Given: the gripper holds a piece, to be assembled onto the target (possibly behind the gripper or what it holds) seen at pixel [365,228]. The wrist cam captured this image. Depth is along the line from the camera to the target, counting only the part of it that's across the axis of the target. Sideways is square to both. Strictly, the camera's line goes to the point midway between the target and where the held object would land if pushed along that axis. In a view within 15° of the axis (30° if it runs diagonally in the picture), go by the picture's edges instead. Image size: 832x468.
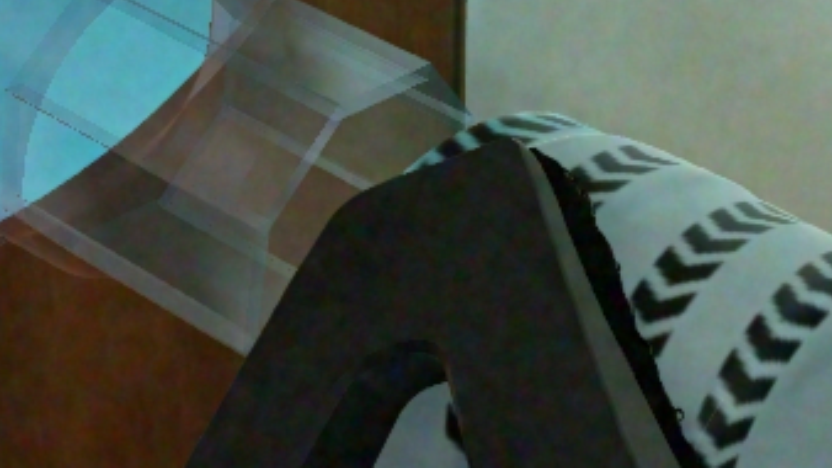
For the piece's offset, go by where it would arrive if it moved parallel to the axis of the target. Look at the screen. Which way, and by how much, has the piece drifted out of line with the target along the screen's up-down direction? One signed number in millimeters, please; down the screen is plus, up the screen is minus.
+1.7 mm

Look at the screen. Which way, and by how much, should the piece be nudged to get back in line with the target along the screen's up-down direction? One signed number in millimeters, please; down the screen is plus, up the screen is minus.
-1.7 mm

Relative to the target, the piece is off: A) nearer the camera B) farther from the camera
B

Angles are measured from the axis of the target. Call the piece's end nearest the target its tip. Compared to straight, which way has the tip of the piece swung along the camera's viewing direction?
Away from the camera
